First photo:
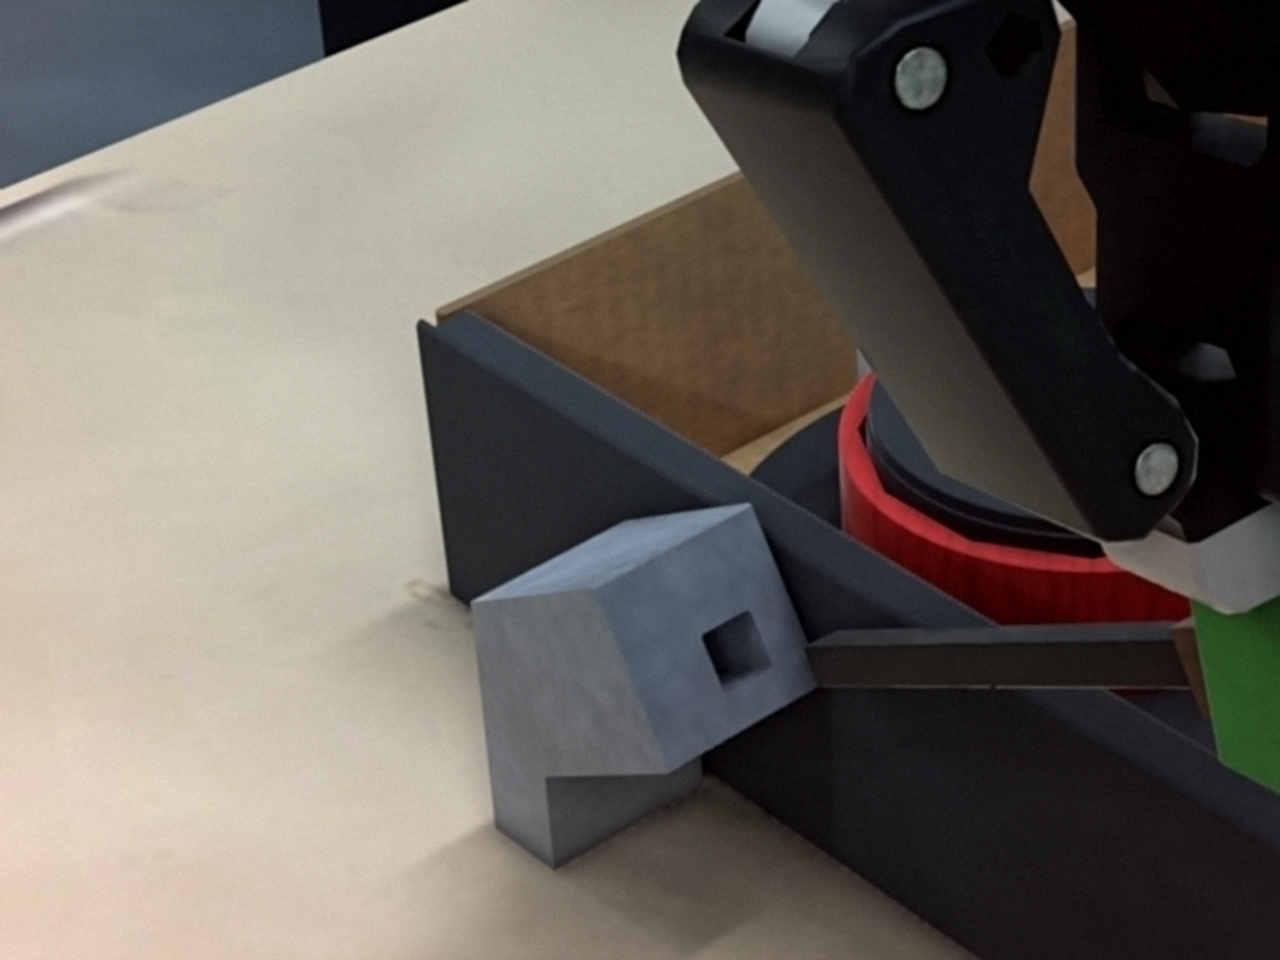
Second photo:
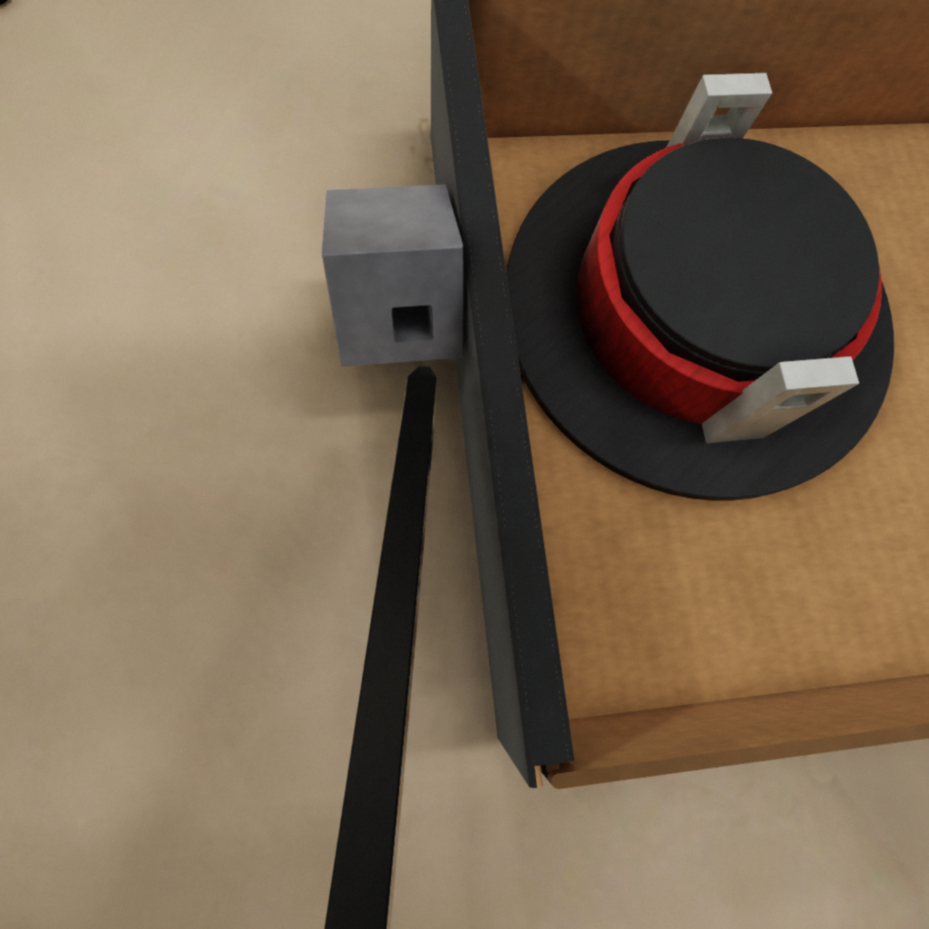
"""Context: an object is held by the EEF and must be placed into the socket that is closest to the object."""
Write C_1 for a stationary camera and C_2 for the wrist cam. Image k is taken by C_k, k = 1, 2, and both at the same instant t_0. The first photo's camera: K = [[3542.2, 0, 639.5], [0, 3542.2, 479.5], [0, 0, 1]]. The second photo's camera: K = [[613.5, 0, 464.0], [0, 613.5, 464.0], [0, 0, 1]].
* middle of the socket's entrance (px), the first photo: [737, 651]
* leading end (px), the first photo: [810, 658]
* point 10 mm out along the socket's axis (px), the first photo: [776, 648]
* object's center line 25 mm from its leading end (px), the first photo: [892, 657]
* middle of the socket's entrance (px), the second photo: [412, 324]
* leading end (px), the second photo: [424, 371]
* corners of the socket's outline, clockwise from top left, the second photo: [391, 307], [432, 304], [433, 339], [394, 342]
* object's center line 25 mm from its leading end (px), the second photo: [415, 448]
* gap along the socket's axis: 15.3 mm
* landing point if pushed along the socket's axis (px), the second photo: [418, 332]
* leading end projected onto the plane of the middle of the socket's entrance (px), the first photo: [749, 663]

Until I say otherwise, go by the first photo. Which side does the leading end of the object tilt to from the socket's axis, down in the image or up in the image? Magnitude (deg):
1° up

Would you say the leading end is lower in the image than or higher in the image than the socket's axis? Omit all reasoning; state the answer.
lower

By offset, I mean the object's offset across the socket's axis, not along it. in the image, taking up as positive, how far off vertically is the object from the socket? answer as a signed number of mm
-1.8 mm

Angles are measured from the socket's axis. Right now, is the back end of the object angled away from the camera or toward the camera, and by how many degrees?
Toward the camera, 9 degrees

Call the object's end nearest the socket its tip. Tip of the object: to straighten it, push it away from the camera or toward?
Toward

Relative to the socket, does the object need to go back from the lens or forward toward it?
Forward toward the lens, 2.0 mm.

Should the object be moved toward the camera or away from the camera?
toward the camera
